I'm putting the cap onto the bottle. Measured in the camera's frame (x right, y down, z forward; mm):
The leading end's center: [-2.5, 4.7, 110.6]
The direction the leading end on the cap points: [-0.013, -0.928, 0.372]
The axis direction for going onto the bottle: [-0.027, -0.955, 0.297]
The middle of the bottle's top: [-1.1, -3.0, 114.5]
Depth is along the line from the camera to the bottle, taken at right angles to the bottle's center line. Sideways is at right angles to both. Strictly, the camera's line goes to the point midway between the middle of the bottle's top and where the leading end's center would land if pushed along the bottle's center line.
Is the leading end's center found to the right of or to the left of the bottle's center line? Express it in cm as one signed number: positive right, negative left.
-0.16
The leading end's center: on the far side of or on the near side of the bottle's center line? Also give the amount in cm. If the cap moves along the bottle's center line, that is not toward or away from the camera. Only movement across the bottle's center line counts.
0.15 cm to the near side
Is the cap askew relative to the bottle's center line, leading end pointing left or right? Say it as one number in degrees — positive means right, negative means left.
+0.8
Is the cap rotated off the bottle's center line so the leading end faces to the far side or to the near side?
Far side
